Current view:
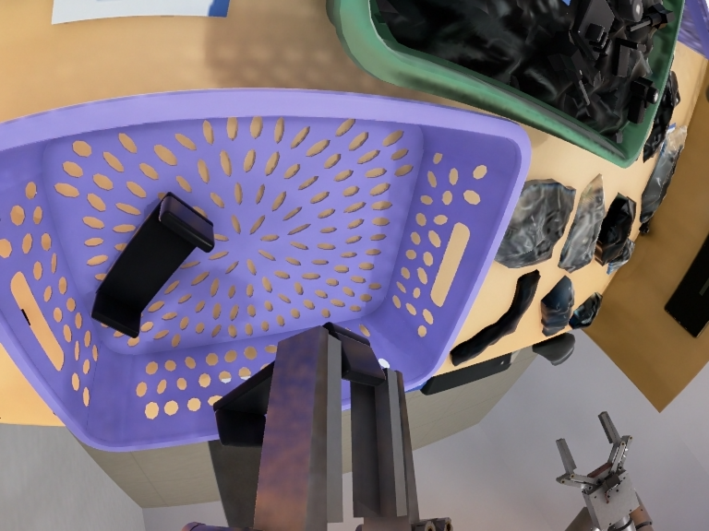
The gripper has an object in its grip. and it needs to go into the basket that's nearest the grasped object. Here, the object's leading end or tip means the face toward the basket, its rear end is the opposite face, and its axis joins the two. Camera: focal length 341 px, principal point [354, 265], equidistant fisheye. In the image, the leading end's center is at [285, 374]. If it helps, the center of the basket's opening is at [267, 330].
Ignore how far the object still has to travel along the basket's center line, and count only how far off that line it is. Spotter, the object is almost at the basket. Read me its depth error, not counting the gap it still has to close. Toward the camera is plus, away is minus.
-23.5 mm

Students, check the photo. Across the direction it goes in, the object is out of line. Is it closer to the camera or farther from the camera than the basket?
Farther

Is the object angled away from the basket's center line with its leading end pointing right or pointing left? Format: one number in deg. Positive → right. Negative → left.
+2

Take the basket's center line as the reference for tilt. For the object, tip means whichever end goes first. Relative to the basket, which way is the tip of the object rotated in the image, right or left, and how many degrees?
Right, 2 degrees

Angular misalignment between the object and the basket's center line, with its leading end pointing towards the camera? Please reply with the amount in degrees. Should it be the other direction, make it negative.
+8

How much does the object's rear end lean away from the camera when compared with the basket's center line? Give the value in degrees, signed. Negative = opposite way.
+8
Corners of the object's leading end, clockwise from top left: [210, 403], [328, 318], [369, 337], [256, 411]
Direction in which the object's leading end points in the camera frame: [-0.36, -0.69, 0.63]
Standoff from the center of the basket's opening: 7.7 mm
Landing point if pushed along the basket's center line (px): [280, 361]
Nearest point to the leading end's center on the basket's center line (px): [271, 343]
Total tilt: 8°
